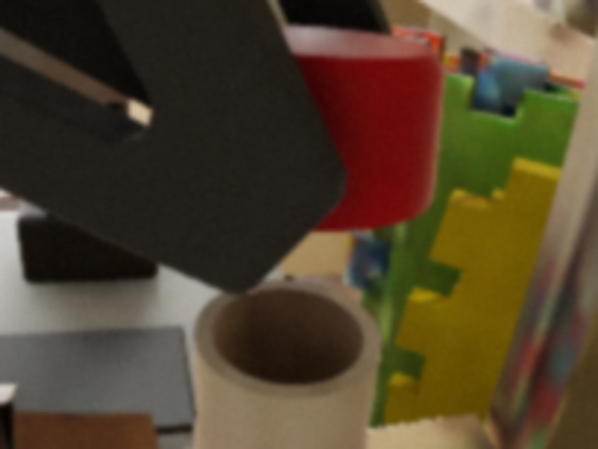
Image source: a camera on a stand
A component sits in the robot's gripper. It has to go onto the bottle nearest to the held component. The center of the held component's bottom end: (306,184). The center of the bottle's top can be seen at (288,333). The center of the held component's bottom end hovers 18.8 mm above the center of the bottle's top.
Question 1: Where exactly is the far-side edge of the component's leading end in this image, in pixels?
(309,150)
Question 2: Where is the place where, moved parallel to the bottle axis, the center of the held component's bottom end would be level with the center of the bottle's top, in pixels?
(292,333)
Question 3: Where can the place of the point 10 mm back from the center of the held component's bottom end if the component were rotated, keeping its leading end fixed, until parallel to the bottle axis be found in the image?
(316,89)
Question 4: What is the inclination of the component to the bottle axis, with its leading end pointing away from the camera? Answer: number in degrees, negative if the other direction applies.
-9.1
